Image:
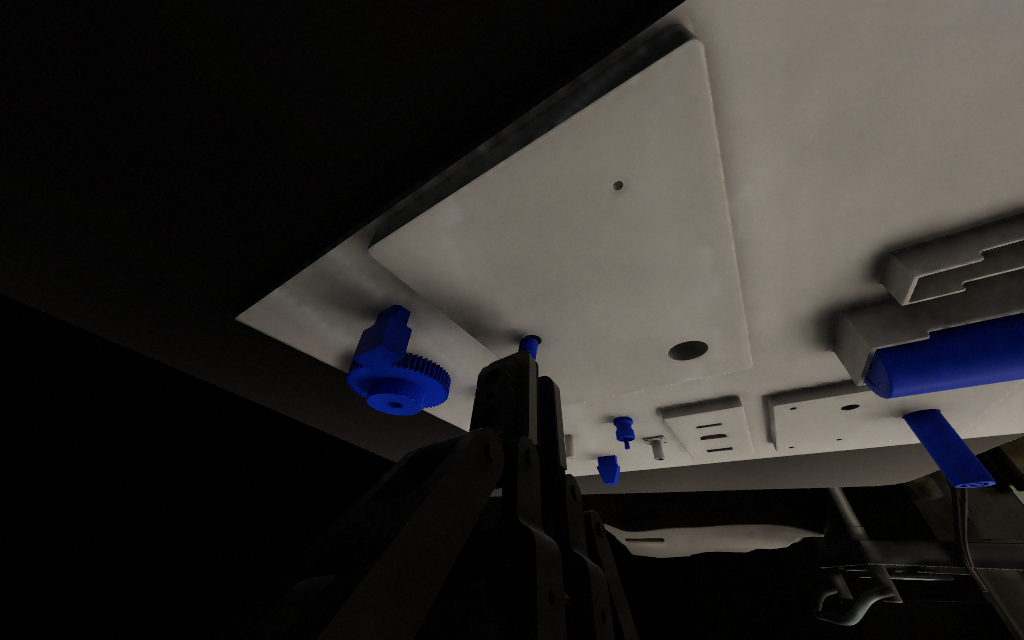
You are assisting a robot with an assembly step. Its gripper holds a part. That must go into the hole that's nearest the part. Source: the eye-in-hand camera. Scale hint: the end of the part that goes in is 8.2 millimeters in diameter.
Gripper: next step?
Swing the part's tail end 8 deg right and 5 deg to the far side, pivoting on its leading end. Move the part 1.1 mm right and 1.2 mm to the far side. Then push it straight in.
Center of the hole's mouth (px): (531, 340)
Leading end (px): (529, 342)
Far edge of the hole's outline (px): (531, 346)
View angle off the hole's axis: 56 deg
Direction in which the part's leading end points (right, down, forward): [0.18, -0.73, 0.66]
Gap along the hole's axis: 1.9 mm
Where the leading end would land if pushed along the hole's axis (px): (529, 339)
